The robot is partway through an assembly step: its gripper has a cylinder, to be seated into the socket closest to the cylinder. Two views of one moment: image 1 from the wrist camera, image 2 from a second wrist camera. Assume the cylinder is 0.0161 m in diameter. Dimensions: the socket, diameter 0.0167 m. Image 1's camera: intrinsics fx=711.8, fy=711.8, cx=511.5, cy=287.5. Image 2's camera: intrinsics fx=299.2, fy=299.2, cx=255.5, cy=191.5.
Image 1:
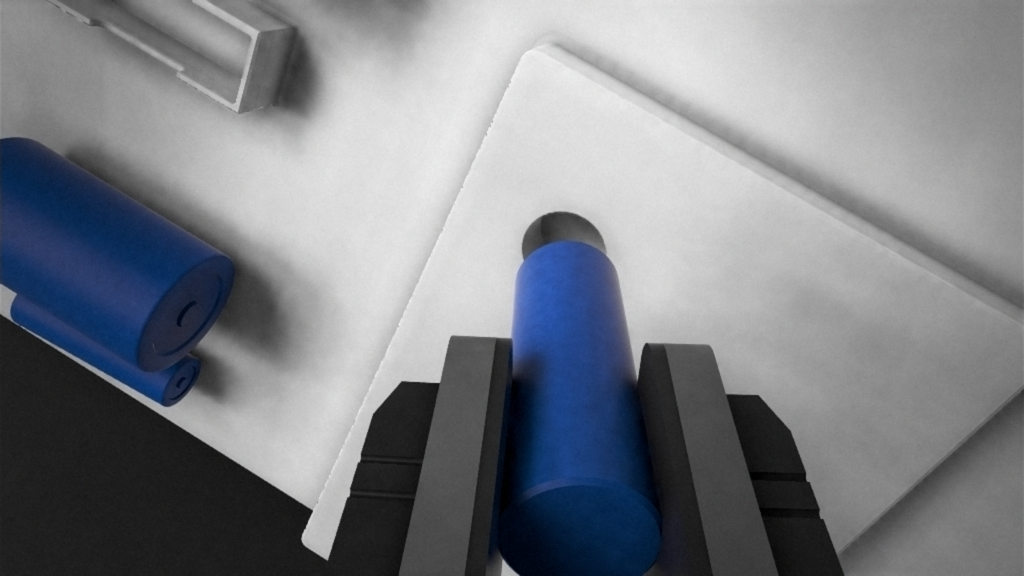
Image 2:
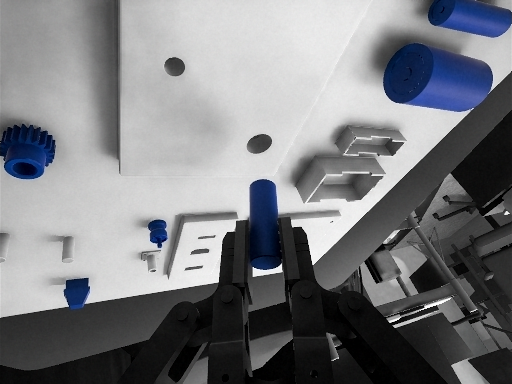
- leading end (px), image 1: (566, 286)
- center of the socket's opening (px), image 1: (563, 253)
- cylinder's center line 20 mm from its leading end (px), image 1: (570, 361)
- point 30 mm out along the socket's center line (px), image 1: (519, 320)
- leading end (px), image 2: (262, 187)
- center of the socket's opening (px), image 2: (259, 144)
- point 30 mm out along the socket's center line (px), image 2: (274, 180)
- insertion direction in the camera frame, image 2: [-0.29, -0.78, 0.55]
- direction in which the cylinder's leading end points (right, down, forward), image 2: [-0.02, -0.78, 0.63]
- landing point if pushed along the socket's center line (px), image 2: (249, 153)
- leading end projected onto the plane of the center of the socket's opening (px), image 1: (601, 227)
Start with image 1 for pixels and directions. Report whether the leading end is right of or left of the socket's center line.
right
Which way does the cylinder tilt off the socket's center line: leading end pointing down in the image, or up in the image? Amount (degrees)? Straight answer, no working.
5° up
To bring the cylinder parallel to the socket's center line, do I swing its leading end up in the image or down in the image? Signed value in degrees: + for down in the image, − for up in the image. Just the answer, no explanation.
5
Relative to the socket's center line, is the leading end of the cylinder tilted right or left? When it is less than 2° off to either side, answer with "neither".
left
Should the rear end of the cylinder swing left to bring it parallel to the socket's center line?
yes
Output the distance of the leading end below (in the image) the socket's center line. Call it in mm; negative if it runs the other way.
-6.2
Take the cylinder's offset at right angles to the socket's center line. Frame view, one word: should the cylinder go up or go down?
down
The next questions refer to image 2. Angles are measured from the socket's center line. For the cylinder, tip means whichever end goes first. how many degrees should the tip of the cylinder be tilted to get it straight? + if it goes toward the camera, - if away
+8°
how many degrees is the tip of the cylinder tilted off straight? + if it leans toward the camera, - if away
-8°
